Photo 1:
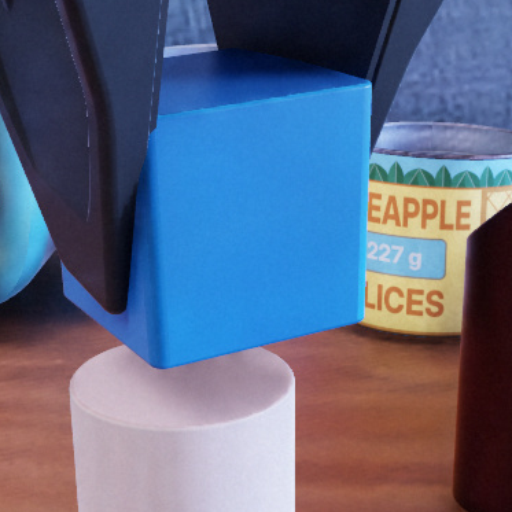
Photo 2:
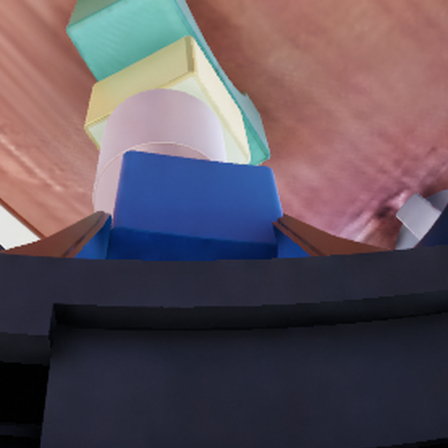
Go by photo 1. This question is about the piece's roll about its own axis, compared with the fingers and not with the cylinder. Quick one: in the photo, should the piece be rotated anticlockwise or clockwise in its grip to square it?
It should be rotated anticlockwise in its grip.
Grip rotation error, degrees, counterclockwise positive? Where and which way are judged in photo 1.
-8.6°
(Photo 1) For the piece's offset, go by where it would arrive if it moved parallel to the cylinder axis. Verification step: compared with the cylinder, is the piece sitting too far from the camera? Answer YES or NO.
YES
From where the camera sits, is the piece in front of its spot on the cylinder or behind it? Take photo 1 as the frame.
behind
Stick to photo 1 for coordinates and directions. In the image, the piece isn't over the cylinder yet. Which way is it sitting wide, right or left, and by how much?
Right, 3.8 mm
